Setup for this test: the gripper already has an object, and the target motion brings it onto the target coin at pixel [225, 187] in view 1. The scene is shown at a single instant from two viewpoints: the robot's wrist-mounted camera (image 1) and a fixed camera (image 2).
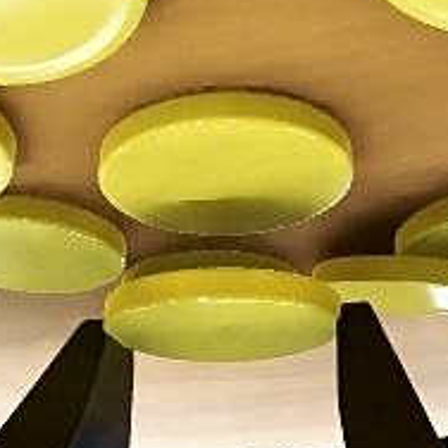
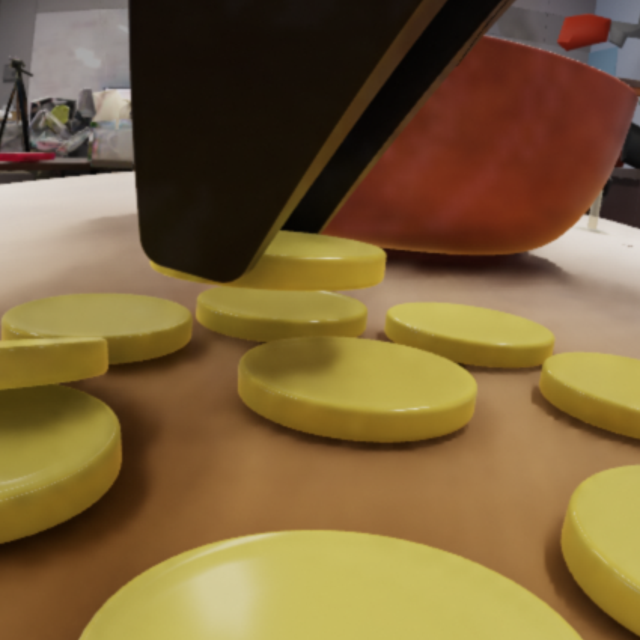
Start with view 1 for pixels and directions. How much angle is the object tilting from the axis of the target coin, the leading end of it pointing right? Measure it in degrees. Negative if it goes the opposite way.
+1
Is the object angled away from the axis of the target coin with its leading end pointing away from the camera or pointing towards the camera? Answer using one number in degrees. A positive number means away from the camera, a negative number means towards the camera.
0
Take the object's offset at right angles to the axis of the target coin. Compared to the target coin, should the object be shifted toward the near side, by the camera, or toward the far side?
Toward the near side, 13.1 mm.
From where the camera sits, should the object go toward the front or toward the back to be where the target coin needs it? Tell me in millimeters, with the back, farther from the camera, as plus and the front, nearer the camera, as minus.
-13.1 mm
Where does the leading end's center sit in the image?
(223, 306)
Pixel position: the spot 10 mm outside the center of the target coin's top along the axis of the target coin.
(227, 271)
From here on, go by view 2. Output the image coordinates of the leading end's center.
(266, 270)
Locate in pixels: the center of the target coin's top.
(359, 366)
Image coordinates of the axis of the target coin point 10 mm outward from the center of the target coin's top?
(368, 283)
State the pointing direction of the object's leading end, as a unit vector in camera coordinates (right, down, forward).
[-0.12, 0.93, 0.34]
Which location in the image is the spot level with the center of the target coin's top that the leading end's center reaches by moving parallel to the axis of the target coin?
(261, 346)
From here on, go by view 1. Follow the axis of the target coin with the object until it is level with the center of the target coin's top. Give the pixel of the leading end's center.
(222, 234)
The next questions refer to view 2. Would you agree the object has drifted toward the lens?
No
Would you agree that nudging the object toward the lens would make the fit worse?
No
